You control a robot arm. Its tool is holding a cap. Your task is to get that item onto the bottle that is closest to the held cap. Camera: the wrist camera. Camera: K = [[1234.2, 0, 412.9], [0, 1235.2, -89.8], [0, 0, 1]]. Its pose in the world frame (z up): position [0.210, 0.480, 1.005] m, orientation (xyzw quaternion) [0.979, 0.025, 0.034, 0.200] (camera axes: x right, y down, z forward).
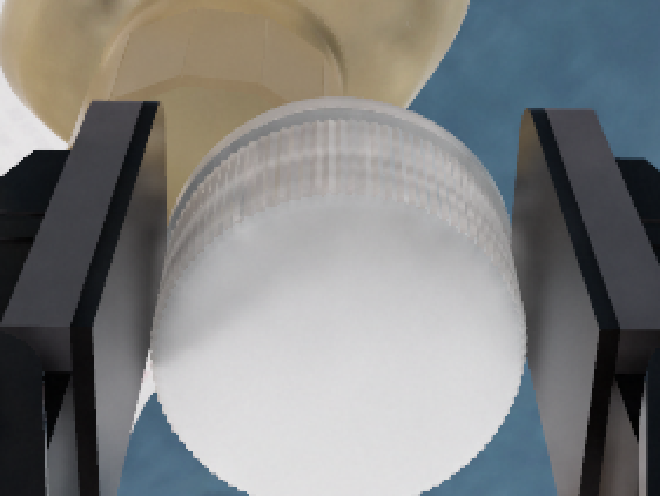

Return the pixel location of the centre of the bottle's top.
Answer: (205, 199)
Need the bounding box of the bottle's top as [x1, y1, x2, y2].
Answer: [60, 75, 349, 312]
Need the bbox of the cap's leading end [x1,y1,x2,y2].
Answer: [164, 95, 510, 403]
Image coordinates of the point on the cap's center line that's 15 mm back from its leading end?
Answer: (340, 337)
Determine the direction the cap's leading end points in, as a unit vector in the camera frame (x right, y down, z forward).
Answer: [-0.06, -0.27, 0.96]
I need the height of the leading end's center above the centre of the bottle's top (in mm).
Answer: 5.4 mm
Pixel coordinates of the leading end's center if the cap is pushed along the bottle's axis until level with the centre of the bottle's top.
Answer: (339, 224)
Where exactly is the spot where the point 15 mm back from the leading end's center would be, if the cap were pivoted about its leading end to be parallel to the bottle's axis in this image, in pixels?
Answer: (339, 354)
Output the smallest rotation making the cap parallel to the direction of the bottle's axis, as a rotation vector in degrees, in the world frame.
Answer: [8, 0, 0]
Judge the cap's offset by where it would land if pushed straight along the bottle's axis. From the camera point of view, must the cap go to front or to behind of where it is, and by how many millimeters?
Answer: To front, 2.4 mm
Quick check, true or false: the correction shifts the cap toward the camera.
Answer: True
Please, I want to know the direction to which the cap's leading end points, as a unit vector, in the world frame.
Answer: [0.00, -0.13, -0.99]
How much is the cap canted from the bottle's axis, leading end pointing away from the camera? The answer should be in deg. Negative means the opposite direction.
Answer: 8
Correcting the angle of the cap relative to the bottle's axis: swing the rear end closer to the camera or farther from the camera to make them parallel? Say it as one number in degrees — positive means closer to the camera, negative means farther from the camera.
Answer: -8
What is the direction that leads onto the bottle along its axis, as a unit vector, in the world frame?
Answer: [0.00, 0.00, -1.00]
